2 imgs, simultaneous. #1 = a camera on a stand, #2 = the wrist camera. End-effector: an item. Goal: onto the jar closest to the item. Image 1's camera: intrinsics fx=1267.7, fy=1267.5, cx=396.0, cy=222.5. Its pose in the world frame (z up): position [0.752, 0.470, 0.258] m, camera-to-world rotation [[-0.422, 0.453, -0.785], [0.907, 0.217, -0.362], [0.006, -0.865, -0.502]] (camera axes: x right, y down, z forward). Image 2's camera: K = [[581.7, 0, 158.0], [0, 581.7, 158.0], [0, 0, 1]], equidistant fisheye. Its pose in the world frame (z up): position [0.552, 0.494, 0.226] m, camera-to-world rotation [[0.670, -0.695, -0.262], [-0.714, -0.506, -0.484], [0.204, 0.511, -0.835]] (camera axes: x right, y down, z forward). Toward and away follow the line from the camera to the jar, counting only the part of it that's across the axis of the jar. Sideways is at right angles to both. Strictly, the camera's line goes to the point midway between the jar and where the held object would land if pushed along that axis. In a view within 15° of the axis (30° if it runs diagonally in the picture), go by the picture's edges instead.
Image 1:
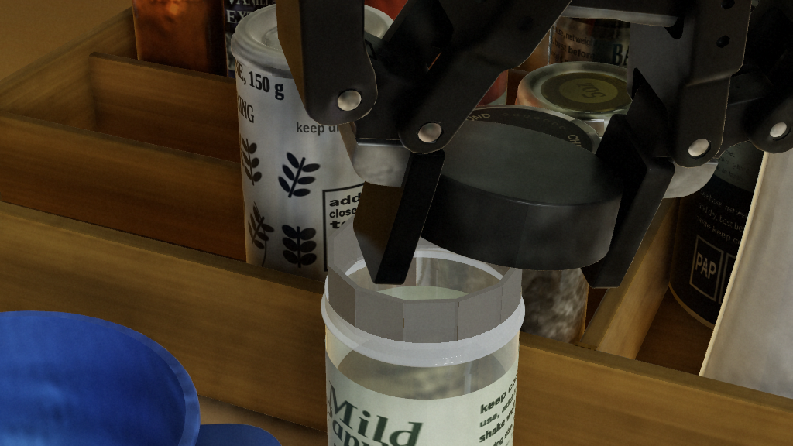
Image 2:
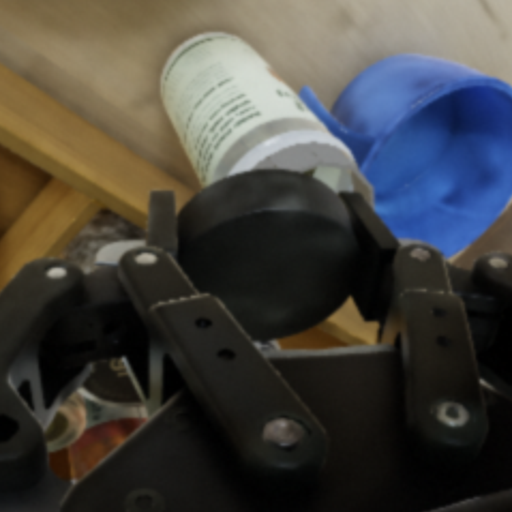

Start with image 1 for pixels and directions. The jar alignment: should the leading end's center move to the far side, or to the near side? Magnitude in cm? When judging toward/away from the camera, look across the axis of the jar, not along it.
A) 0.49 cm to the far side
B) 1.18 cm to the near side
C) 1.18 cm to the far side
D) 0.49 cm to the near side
D
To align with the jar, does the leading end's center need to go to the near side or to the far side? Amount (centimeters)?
0.49 cm to the near side
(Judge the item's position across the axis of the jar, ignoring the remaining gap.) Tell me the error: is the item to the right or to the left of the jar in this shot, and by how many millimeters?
To the right, 17.1 millimeters
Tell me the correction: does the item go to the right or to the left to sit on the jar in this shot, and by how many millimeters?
To the left, 17.1 millimeters
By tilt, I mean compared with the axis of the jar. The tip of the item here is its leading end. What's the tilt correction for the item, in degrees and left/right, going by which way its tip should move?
9.2° right
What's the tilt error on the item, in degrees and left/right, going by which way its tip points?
9.2° left
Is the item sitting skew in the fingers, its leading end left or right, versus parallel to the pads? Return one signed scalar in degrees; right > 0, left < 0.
0.0
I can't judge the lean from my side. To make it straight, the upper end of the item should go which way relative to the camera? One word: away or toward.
toward
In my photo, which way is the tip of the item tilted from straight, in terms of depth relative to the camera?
Toward the camera
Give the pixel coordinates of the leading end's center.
[499, 221]
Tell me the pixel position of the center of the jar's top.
[423, 249]
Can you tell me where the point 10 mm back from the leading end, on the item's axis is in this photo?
[508, 181]
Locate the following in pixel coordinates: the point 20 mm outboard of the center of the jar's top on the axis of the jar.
[425, 172]
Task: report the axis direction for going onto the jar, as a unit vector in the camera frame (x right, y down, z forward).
[-0.01, 0.86, 0.50]
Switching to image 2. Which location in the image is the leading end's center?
[259, 243]
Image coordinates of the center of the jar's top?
[308, 227]
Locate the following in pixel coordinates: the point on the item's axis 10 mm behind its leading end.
[264, 269]
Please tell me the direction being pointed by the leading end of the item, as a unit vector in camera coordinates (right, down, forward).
[-0.01, -0.58, 0.82]
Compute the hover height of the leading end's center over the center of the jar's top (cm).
0.54
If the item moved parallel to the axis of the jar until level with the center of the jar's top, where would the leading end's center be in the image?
[253, 231]
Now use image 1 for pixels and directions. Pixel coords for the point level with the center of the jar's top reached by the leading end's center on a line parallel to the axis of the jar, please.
[498, 241]
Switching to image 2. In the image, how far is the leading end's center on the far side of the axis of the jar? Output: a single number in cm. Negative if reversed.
-1.06
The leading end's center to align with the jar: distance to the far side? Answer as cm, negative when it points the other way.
1.06
